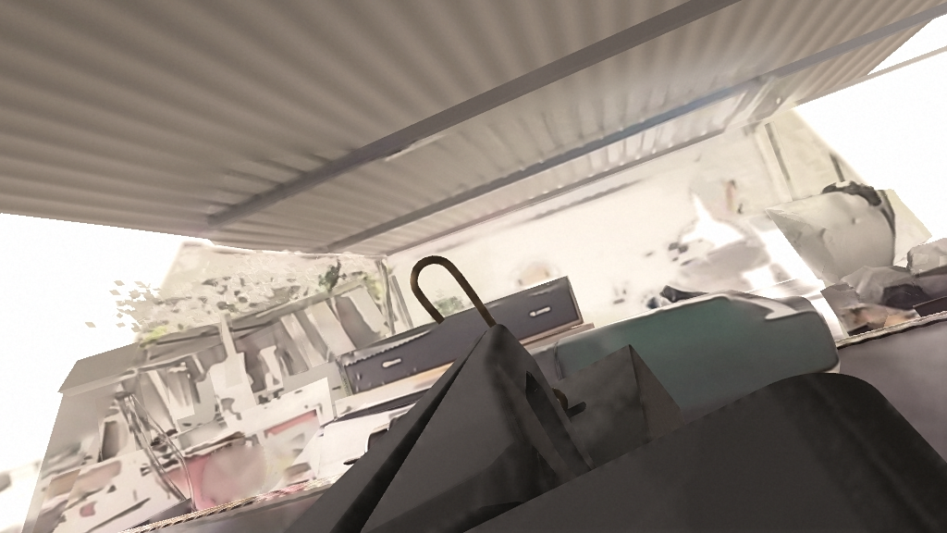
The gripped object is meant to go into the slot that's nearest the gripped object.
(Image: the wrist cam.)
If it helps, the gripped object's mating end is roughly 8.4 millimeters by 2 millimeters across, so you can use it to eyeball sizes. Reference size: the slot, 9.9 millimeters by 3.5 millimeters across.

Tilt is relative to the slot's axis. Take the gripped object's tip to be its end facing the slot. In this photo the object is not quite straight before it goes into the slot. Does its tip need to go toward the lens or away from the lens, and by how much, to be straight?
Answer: Away from the lens, 11°
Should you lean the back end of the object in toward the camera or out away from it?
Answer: toward
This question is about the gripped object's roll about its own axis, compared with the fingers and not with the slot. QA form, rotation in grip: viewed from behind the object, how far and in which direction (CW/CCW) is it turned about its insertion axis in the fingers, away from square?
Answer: 13° CCW
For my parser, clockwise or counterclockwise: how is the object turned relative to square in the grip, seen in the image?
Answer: counterclockwise
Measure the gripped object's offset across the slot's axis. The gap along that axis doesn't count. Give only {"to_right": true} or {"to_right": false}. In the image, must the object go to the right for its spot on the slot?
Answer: {"to_right": true}
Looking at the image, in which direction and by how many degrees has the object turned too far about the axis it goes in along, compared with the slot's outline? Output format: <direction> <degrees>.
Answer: counterclockwise 17
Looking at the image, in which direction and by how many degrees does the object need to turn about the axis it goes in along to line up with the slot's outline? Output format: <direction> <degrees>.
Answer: clockwise 17
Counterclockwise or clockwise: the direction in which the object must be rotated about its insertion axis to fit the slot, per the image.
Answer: clockwise
